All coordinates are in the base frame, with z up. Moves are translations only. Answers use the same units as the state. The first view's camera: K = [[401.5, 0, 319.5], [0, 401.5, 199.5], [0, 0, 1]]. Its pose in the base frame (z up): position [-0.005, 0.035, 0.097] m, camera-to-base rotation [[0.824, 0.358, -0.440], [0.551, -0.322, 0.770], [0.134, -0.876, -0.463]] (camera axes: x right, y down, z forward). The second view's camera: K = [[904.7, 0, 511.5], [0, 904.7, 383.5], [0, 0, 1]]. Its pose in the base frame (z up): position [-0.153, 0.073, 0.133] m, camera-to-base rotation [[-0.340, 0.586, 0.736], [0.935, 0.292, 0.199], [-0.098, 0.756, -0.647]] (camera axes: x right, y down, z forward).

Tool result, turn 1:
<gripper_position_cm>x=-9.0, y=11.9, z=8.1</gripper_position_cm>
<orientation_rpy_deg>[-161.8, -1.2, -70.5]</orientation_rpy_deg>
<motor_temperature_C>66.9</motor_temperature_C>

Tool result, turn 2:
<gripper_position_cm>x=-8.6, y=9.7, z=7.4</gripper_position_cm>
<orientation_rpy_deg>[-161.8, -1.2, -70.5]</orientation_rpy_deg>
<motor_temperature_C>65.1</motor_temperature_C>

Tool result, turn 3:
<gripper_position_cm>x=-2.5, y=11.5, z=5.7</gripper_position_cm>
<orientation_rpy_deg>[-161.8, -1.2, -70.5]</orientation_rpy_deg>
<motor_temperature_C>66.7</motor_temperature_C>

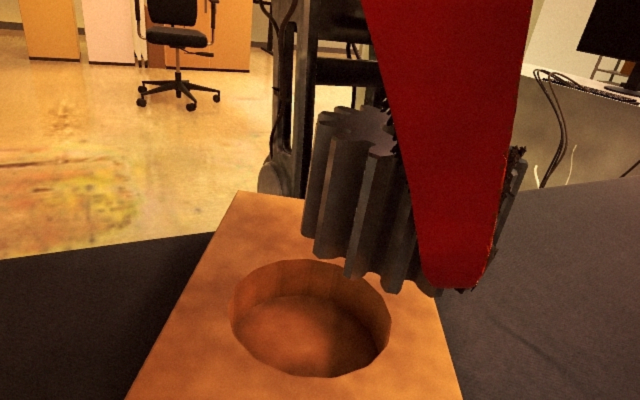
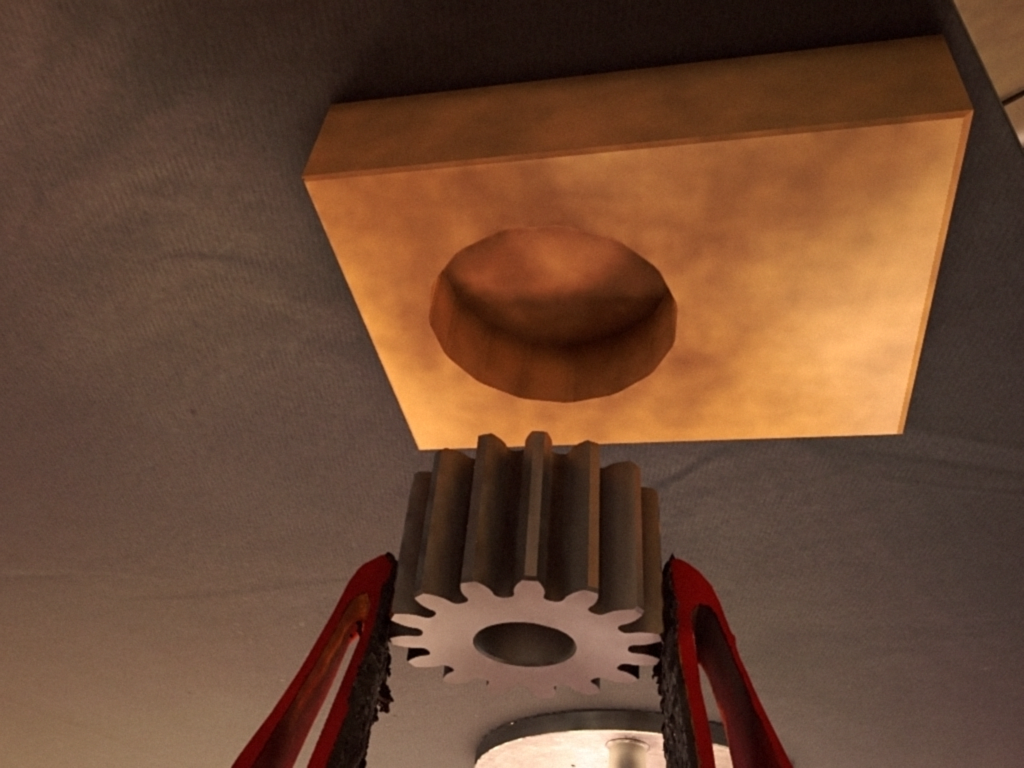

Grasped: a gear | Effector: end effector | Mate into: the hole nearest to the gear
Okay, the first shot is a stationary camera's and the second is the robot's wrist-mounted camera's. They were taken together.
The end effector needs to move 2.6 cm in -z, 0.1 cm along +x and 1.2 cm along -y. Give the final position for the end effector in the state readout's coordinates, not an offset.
x=-2.4, y=10.3, z=3.1

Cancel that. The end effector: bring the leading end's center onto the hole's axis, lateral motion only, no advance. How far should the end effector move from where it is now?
x=-1.5, y=-0.5, z=0.0
